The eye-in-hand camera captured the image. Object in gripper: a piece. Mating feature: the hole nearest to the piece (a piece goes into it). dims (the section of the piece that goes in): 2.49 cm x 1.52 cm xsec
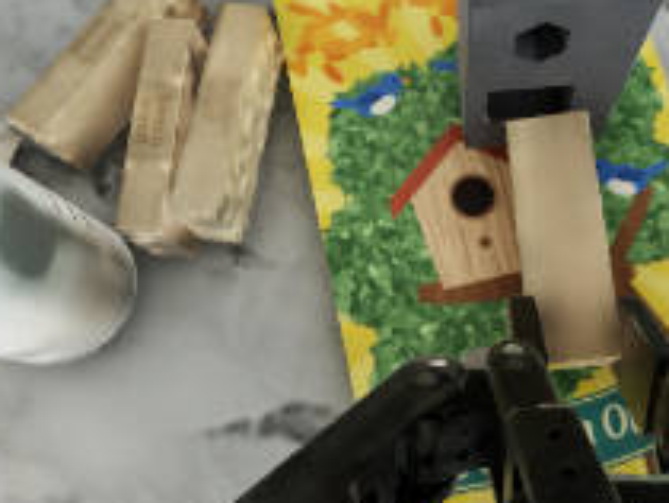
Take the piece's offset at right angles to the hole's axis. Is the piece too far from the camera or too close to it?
Too far from the camera, by 8.5 mm.
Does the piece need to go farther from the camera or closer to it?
Closer to the camera, by 8.5 mm.
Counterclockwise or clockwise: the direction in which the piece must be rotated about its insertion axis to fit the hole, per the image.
clockwise
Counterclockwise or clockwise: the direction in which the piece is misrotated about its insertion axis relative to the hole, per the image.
counterclockwise
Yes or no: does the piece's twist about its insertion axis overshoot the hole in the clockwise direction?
No
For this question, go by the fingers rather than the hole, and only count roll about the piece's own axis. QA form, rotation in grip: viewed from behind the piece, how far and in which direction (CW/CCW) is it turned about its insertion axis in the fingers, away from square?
8.1° CCW
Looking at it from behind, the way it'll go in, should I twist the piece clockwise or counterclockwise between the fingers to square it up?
clockwise
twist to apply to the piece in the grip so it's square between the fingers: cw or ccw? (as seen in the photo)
cw
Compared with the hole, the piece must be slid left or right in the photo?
Left
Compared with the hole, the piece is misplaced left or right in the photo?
Right
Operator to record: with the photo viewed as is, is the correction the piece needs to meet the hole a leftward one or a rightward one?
Leftward
